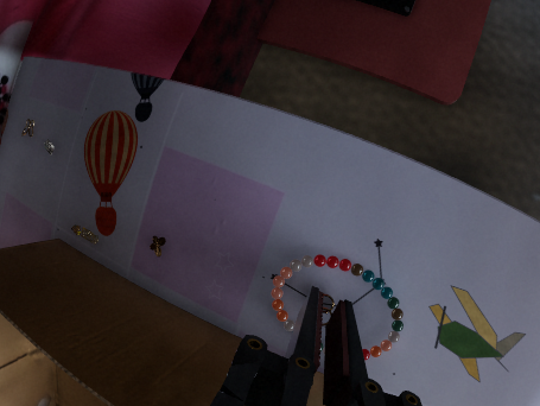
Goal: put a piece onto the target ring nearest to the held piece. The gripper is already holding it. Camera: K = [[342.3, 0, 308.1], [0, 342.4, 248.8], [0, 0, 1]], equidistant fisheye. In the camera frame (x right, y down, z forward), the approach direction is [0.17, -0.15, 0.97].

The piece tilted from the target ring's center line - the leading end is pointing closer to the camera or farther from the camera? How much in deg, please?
Can't tell exactly from this view: somewhere between 24° closer and 19° farther. A closer look or another angle would help.
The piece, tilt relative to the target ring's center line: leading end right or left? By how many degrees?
Can't tell exactly from this view: probably between 34° left and 9° right. A closer look or another angle would help.
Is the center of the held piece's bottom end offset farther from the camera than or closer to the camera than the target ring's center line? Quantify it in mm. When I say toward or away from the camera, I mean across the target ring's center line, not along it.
3.3 mm farther
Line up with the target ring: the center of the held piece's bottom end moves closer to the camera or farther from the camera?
closer
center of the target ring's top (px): (324, 304)
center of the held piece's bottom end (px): (321, 315)
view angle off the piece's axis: 28°
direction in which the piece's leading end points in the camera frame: [0.04, -0.29, 0.96]
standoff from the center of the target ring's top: 11.3 mm
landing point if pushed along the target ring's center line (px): (323, 309)
